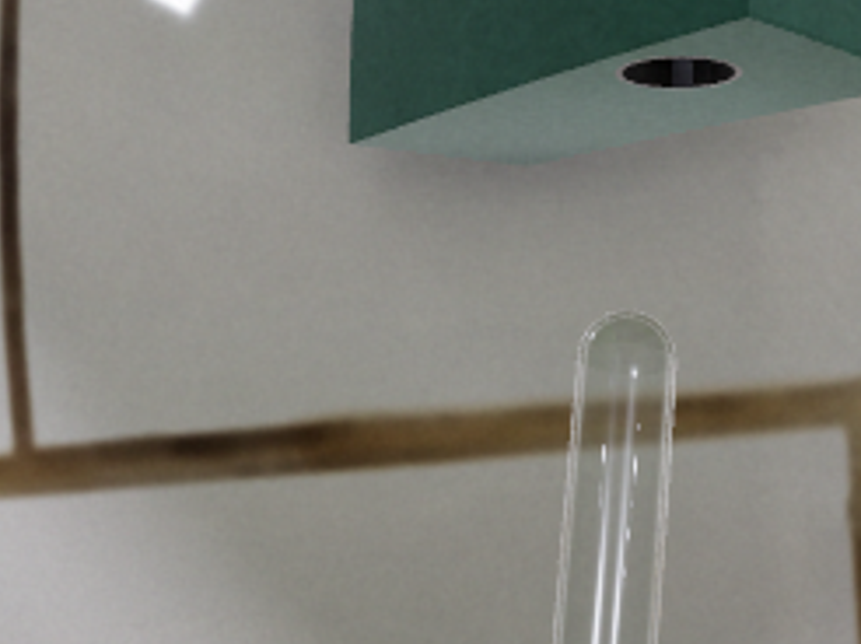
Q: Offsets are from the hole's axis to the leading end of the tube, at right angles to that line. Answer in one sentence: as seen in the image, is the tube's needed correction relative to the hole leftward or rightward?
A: Its needed correction is rightward.
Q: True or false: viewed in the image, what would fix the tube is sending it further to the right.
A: True
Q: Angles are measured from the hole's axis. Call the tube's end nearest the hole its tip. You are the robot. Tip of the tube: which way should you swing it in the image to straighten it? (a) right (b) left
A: b
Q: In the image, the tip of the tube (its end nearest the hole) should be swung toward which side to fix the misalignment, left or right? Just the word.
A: left
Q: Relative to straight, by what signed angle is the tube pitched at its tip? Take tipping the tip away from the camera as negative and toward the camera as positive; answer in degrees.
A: -18°
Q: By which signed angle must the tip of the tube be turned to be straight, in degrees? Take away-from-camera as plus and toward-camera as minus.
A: -18°
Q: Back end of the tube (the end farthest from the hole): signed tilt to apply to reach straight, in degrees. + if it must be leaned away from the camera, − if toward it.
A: 18°
